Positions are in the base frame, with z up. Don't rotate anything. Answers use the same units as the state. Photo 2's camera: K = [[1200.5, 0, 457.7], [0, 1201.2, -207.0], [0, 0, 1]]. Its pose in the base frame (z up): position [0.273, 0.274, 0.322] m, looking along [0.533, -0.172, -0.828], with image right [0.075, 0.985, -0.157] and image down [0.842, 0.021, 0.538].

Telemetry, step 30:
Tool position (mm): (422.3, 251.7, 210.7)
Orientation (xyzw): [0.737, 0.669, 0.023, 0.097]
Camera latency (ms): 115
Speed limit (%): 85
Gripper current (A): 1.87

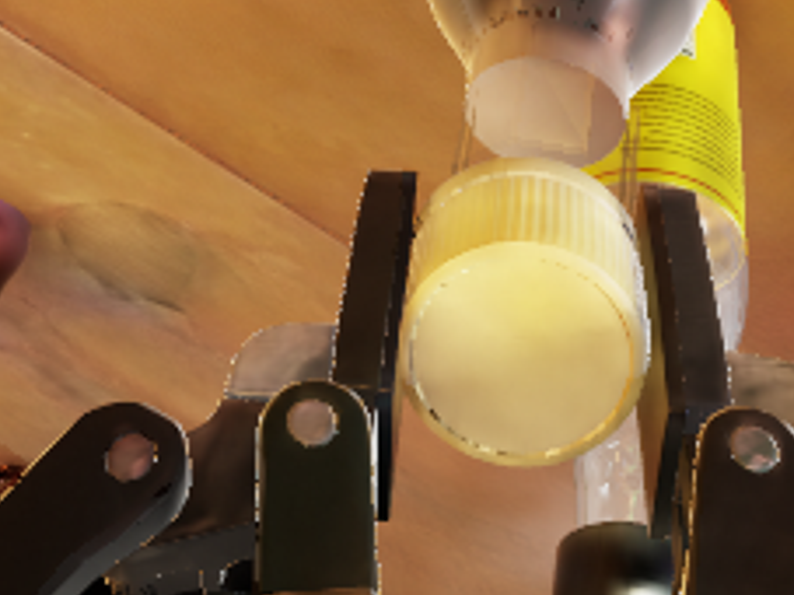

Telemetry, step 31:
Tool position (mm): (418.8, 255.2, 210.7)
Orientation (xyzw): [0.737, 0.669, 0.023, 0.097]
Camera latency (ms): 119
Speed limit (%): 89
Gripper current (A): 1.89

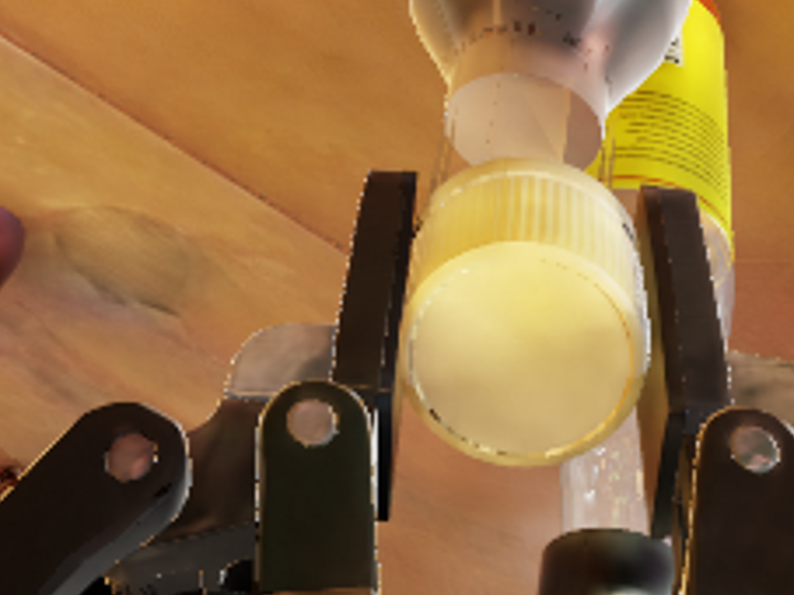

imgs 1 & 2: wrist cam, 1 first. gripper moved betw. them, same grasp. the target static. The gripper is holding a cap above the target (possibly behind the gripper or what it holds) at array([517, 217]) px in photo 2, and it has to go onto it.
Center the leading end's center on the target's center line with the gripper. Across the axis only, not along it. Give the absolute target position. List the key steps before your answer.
Now at (418.8, 255.2, 210.7)
Move by (0.4, -1.8, 0.0)
x: 418.8 + 0.4 = 419.2
y: 255.2 - 1.8 = 253.4
z: 210.7 + 0.0 = 210.7
Final answer: (419.2, 253.4, 210.7)
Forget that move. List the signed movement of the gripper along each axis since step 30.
(-3.5, 3.5, 0.0)
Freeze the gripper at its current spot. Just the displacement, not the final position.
(0.0, 0.0, 0.0)
